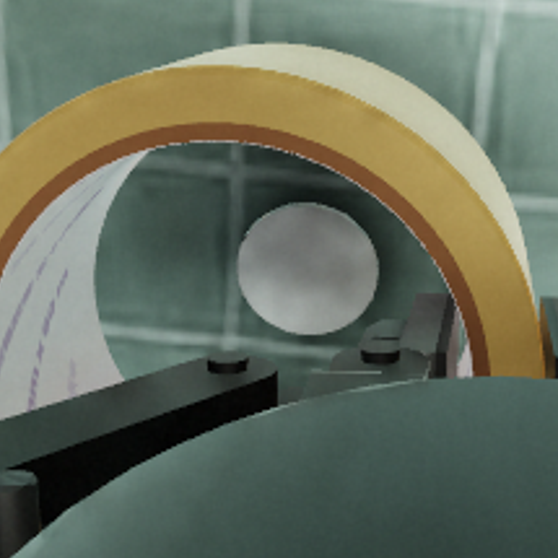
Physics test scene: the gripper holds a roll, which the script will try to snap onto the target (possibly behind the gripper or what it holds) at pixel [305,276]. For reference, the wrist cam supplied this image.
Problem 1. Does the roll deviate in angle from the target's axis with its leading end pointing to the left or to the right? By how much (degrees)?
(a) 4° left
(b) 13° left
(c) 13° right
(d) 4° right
d

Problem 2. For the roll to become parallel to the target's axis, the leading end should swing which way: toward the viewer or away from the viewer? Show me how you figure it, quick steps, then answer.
Leading end at (281, 293)
30 mm back along its center line: (253, 340)
If it were straight, that would be at (260, 369)
The difference has a component of 25.6 px toward the viewer
At about 5.15 px/mm, that's 25.6 / 5.15 = 5.0 mm
Its rear end leans asin(5.0 / 30) = 10° that way, so its leading end points away from the viewer
Final answer: toward

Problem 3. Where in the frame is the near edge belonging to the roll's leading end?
(346, 53)

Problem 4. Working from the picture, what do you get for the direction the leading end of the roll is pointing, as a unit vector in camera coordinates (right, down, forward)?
[0.09, -0.27, 0.96]

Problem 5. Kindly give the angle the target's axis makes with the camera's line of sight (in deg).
25°

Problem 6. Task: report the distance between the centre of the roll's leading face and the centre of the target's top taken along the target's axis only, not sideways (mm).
11.5 mm

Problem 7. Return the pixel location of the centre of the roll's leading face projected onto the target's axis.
(299, 301)

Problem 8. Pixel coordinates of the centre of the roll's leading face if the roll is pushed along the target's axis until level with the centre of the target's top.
(288, 269)

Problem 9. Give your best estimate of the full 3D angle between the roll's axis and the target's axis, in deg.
11°
